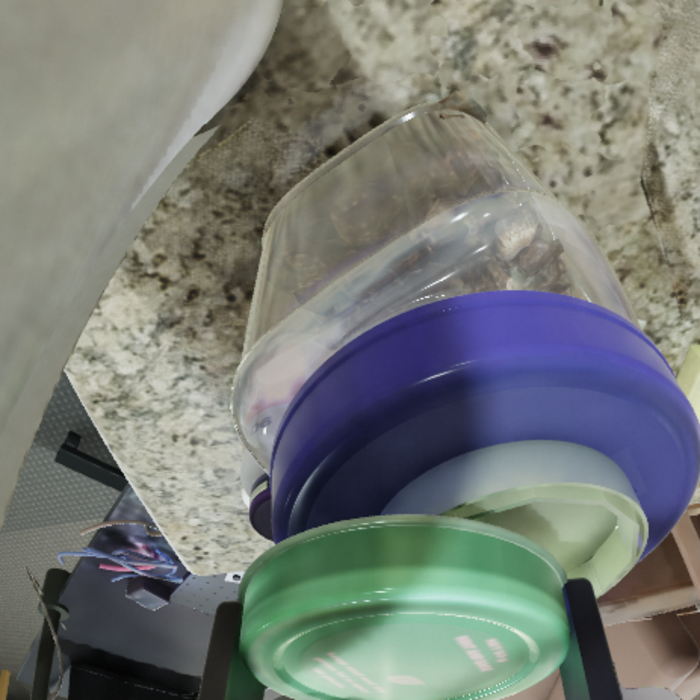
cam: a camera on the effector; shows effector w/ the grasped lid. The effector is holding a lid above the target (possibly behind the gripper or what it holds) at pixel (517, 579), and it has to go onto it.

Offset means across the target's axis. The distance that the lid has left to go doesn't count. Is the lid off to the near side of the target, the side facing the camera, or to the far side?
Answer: near

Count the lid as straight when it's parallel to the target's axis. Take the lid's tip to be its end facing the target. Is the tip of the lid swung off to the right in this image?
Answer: Yes.

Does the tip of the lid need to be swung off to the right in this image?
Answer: No.

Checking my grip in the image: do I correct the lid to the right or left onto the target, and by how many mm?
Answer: Right, 27 mm

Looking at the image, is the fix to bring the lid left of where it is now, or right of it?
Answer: The fix is to bring it right.

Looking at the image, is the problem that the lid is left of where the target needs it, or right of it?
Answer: It's left of it.
